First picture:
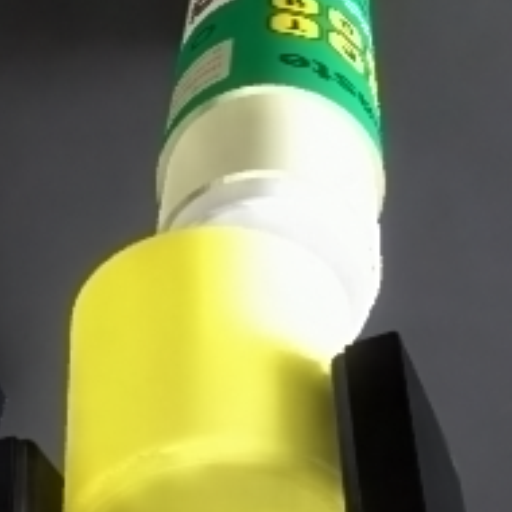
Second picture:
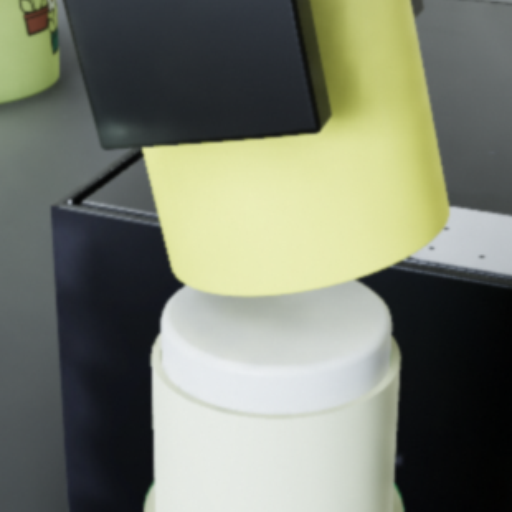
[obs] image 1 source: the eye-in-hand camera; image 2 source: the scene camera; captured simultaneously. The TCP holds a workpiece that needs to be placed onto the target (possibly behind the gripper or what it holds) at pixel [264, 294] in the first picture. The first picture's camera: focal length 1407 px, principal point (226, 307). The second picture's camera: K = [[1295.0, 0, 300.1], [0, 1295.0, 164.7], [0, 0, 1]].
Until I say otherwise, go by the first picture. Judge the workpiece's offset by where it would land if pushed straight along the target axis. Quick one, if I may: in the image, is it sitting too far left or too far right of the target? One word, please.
left
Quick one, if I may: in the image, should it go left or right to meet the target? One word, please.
right
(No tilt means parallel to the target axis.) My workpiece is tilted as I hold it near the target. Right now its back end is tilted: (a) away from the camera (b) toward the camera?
a
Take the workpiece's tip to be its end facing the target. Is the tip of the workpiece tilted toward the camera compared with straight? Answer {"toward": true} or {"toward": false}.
{"toward": true}
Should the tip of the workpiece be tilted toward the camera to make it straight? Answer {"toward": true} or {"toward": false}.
{"toward": false}
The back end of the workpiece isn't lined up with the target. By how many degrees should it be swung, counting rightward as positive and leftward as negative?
-6°
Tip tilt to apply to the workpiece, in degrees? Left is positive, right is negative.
-6°
